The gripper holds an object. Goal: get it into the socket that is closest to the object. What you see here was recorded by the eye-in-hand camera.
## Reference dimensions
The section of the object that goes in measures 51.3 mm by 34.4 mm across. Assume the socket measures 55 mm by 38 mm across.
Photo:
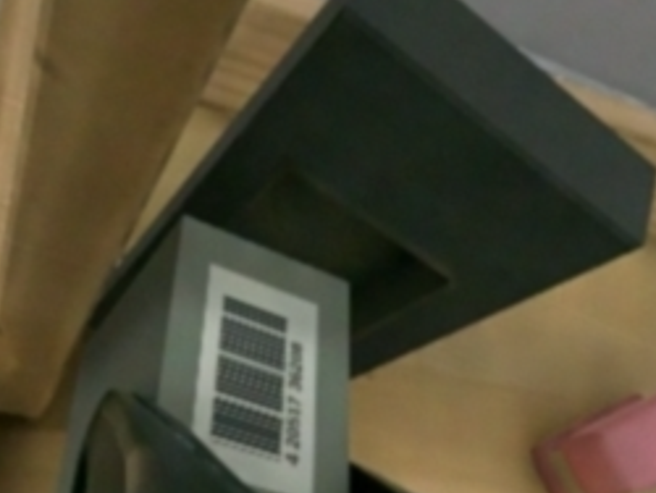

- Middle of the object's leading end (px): (204, 317)
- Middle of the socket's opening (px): (293, 282)
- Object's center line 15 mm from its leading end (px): (197, 380)
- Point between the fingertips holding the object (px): (265, 406)
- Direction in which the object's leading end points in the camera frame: [0.09, -0.86, 0.50]
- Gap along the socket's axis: 16 mm
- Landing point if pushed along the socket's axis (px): (233, 257)

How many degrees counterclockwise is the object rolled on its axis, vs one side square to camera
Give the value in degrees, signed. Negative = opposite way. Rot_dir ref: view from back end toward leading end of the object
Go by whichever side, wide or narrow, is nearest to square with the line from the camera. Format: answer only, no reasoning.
-24

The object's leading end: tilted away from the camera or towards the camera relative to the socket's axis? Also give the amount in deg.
7 degrees away

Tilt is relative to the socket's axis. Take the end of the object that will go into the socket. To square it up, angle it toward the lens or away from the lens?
Toward the lens

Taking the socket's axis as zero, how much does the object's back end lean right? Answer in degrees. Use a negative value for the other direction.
16

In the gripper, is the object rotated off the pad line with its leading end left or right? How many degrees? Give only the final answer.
1 degree right

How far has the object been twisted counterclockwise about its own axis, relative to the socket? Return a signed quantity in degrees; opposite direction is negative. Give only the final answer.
0
